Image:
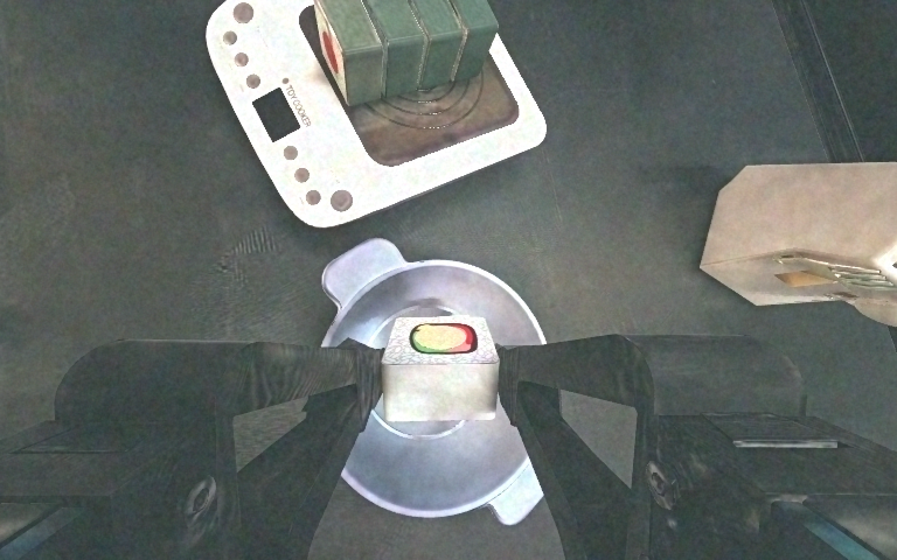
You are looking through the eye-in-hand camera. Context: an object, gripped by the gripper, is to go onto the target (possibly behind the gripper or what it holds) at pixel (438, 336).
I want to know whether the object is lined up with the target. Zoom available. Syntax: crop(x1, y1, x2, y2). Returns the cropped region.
crop(300, 250, 530, 480)
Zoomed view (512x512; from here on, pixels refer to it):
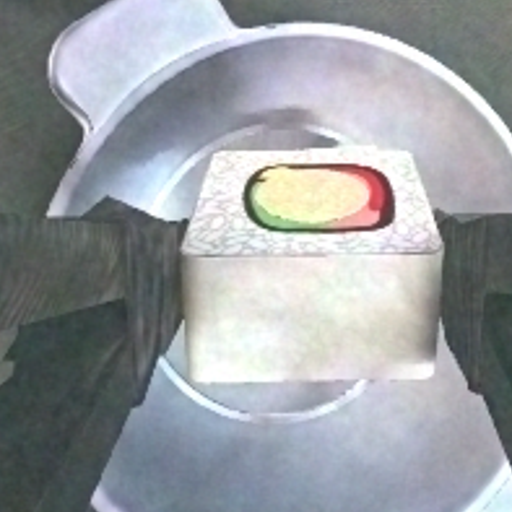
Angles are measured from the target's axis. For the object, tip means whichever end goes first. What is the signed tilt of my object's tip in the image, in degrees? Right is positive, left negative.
11°
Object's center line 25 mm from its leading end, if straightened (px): (342, 210)
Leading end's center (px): (312, 205)
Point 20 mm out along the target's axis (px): (327, 195)
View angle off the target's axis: 12 degrees
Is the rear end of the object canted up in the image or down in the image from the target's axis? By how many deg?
26 degrees down
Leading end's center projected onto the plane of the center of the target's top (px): (302, 203)
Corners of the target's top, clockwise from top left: (229, 154), (374, 143), (382, 231), (235, 248)
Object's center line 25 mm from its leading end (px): (313, 269)
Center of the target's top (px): (307, 194)
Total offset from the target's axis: 2.7 mm
